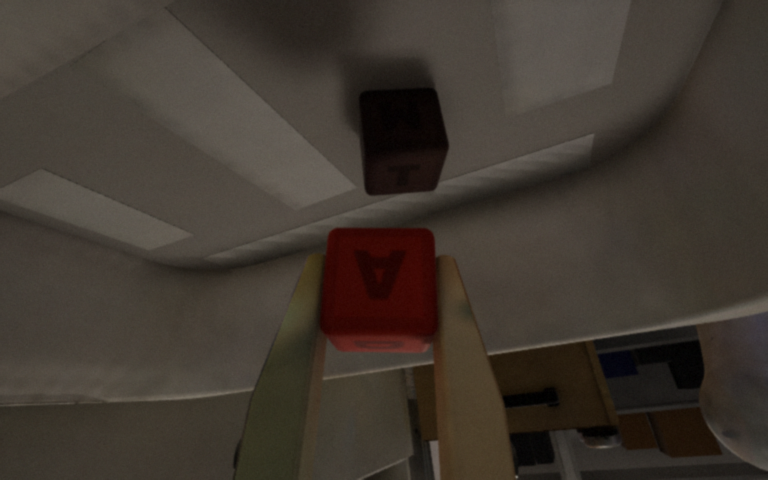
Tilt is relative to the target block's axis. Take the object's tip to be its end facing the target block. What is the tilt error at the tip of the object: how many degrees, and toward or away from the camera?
2° away from the camera
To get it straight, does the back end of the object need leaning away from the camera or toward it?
Away from the camera
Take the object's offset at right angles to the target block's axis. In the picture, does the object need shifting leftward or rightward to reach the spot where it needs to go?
It needs shifting rightward.
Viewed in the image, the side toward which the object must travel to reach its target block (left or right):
Right
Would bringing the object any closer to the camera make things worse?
Yes
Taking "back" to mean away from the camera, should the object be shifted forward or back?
back
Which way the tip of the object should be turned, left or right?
It should be turned to the left.
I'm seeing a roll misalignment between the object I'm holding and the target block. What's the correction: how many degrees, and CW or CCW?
4° CW
